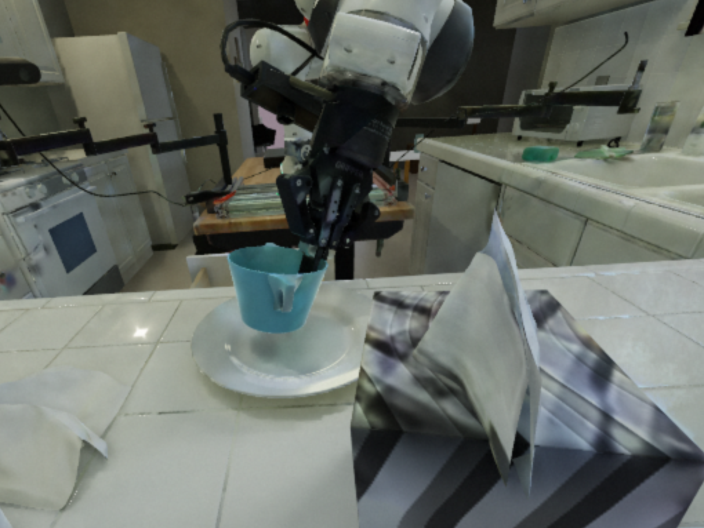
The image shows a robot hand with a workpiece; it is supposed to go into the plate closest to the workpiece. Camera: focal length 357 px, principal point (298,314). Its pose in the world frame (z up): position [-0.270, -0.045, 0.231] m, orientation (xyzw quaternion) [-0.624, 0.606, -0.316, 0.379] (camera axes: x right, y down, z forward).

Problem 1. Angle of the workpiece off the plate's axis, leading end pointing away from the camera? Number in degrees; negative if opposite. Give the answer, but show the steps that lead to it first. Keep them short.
If it were straight, the workpiece would be seen about 59° from end-on
It's seen about 65° from end-on
Its tail end leans 65 - 59 = 6° further from the camera, so its leading end points nearer to the camera
Answer: -6

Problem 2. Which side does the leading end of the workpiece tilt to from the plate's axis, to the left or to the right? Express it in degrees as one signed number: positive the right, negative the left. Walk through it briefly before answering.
Leading end at (273,319)
50 mm back along its center line: (276,274)
If it were straight, that would be at (268,276)
The difference has a component of 8.2 px to the right
At about 1.01 px/mm, that's 8.2 / 1.01 = 8.1 mm
Its tail end leans asin(8.1 / 50) = 9° that way, so its leading end points to the left
Answer: -9

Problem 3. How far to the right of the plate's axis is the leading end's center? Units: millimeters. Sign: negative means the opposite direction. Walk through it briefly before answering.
Leading end at (273,319), plate at (290,325)
Gap along the axis ≈ 11.4 mm
Pushed straight in, it lands at (274,328)
Its miss has a component of 16.4 px to the left
Scale that way ≈ 0.93 px/mm
Offset = 16.4 / 0.93 = 17.6 mm
Answer: -17.6

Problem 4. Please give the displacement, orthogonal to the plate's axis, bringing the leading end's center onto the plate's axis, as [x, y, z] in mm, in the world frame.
[4.6, -17.0, 0.0]

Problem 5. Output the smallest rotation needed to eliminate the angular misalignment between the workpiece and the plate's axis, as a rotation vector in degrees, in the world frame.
[-8, -7, 0]

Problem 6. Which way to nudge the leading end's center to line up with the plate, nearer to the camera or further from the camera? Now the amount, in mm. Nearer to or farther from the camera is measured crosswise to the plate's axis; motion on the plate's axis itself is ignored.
Hard to tell from this view: somewhere between 8.0 mm nearer and 4.0 mm further. I'd look again from closer, or from another side.

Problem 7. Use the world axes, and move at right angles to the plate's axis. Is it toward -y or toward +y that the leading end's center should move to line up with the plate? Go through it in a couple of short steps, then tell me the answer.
Move to the right ≈ 17.5 mm, along [0.16, -0.99, 0.00]
Move further from the camera ≈ 1.9 mm, along [0.99, 0.16, 0.00]
y: 17.5 × -0.99 + 1.9 × 0.16 = -17.0 mm
Answer: -y

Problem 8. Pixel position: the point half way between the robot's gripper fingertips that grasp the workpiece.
(308,279)

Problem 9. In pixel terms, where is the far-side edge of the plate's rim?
(285,285)

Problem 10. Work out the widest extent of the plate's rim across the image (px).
192

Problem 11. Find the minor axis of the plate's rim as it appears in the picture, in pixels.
106

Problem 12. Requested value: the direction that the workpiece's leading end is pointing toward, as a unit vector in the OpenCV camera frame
[-0.09, 0.91, 0.41]
